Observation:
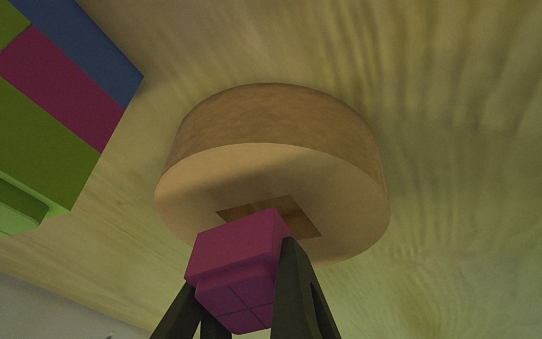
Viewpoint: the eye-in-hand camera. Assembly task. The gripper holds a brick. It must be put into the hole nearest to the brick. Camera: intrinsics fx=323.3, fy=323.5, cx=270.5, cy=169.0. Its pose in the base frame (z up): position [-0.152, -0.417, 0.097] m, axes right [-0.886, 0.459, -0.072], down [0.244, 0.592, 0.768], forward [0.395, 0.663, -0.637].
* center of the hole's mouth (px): (270, 224)
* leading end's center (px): (255, 248)
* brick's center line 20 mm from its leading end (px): (250, 296)
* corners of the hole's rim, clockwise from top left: (214, 211), (290, 194), (322, 236), (255, 247)
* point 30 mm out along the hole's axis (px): (264, 300)
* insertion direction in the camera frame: [0.07, -0.77, 0.64]
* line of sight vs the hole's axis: 60.1 deg
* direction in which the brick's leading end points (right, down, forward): [0.05, -0.57, 0.82]

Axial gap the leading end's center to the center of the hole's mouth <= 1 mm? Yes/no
no
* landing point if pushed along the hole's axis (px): (258, 220)

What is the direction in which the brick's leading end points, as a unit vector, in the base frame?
[0.14, 0.23, -0.96]

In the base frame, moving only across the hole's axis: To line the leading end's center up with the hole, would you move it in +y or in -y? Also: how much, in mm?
+y, 4.5 mm

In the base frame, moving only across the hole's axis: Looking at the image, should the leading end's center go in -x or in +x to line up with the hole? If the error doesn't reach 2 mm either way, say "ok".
-x

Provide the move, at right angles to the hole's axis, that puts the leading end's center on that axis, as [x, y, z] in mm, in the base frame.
[-3.0, 4.5, 0.0]

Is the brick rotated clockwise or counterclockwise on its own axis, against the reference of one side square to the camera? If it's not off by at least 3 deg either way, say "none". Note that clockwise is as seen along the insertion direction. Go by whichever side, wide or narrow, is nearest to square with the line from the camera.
counterclockwise

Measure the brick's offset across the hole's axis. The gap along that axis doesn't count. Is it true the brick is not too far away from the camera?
Yes

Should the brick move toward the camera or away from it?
away

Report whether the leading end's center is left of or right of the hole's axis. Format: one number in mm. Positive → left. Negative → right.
4.8

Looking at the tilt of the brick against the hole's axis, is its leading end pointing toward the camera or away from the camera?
away

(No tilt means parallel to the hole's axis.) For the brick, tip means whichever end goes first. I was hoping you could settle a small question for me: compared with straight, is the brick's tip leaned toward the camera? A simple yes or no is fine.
No
